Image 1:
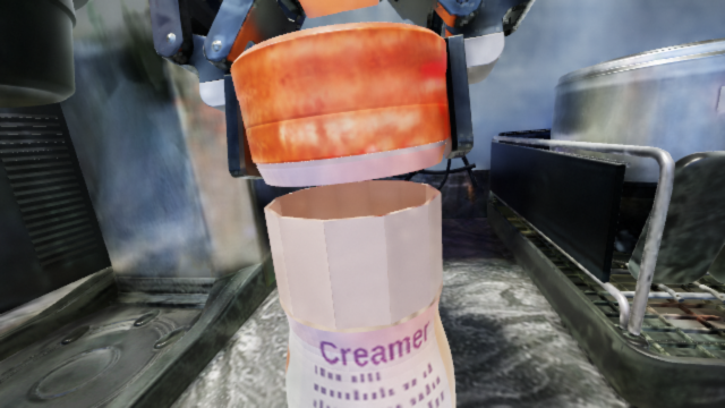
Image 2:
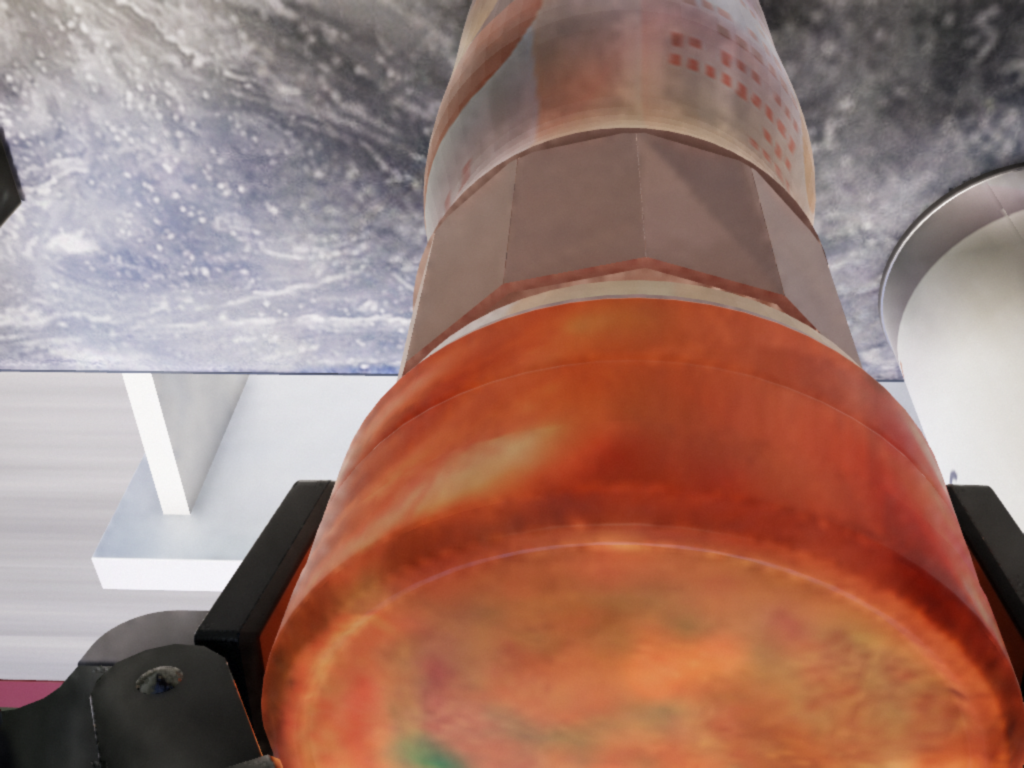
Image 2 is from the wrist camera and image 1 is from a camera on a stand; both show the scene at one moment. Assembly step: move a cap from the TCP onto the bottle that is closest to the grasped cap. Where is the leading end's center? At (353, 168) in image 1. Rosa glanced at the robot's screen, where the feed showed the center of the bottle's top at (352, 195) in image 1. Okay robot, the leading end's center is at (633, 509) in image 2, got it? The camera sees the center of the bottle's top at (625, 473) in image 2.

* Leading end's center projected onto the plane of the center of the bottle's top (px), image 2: (631, 456)
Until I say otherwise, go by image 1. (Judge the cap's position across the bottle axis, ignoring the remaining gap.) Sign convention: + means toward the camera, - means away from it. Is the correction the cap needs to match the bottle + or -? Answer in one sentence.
The correction is +.
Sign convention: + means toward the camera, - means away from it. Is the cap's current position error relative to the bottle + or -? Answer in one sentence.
The error is -.
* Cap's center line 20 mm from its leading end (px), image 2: (632, 636)
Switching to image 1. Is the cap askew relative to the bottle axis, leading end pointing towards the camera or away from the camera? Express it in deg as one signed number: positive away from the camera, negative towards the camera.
0
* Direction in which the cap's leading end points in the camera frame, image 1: [0.12, 0.96, 0.24]
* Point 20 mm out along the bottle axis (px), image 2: (629, 586)
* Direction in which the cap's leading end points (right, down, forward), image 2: [0.09, -0.60, 0.79]
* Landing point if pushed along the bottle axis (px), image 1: (356, 193)
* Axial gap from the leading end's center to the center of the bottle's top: 10.0 mm
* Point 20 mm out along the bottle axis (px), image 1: (348, 142)
